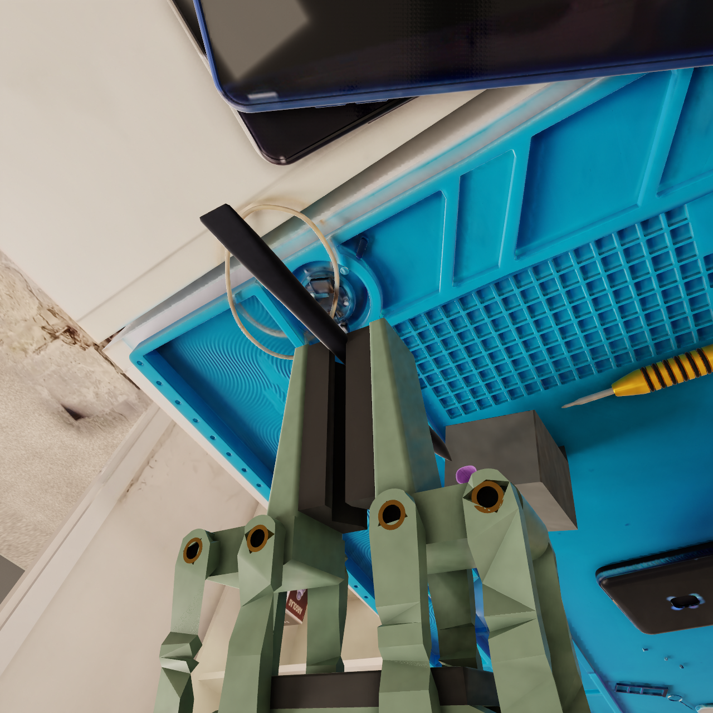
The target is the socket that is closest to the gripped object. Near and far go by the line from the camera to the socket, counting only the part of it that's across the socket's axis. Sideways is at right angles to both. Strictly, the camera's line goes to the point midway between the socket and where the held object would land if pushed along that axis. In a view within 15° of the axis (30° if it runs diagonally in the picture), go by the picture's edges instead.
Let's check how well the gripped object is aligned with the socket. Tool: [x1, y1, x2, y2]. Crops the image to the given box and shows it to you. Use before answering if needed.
[410, 410, 510, 510]
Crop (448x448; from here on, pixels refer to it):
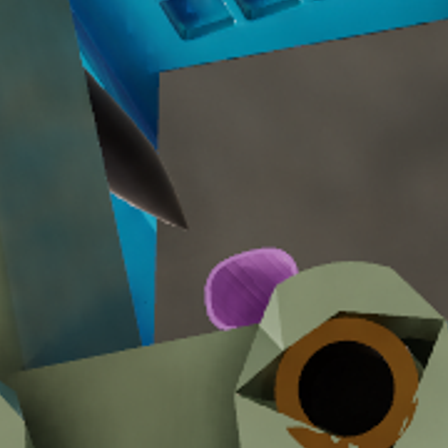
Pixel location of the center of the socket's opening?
(251, 289)
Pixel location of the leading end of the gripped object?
(186, 227)
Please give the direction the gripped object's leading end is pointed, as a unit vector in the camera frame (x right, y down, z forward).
[0.48, 0.51, 0.71]
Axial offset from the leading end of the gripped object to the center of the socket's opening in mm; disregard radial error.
11 mm
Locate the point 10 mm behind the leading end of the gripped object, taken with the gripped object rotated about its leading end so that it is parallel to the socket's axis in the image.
(141, 182)
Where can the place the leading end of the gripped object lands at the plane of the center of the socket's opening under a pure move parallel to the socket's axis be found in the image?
(231, 274)
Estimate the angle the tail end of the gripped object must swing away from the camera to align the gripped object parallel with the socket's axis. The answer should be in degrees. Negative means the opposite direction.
6
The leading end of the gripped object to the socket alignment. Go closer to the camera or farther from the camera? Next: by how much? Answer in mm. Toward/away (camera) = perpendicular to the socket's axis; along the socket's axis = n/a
3 mm closer
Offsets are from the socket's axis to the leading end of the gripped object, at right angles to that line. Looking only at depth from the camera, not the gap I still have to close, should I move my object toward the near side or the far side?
Toward the near side.
